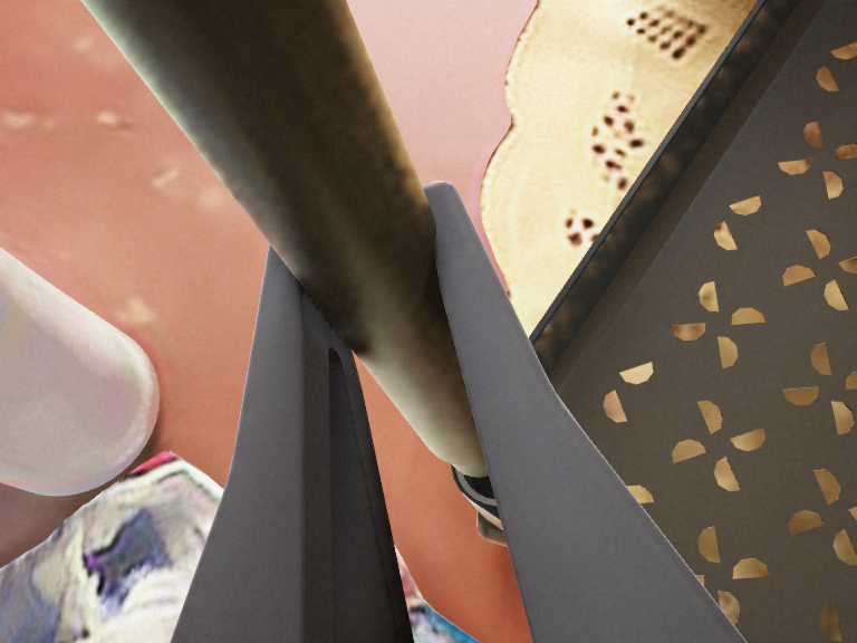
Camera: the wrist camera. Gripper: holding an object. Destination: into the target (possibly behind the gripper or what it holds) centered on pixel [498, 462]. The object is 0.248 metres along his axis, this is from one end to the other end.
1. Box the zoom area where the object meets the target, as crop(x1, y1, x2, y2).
crop(390, 370, 560, 540)
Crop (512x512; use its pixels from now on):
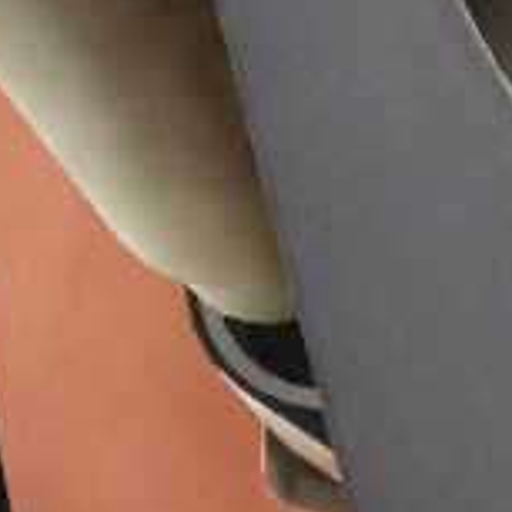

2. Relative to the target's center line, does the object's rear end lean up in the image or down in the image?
up

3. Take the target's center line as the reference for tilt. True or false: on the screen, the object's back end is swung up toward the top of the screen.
True

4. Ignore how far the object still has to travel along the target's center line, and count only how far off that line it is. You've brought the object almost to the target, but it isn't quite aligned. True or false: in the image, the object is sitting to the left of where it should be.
True

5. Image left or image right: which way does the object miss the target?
Image left

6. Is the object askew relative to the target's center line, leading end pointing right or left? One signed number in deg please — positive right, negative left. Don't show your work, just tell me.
3

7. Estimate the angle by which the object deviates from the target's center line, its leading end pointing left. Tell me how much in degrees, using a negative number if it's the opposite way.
-3

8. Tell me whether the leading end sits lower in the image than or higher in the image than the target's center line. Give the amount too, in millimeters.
higher, 2.9 mm

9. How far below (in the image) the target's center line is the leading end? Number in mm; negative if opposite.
-2.9
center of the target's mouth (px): (327, 278)
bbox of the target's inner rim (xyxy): [221, 173, 435, 384]
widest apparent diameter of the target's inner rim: 214 px
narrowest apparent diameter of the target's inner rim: 209 px
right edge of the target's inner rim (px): (435, 275)
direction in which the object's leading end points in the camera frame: [0.19, 0.36, 0.92]
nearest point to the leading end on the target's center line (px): (322, 264)
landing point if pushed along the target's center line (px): (276, 236)
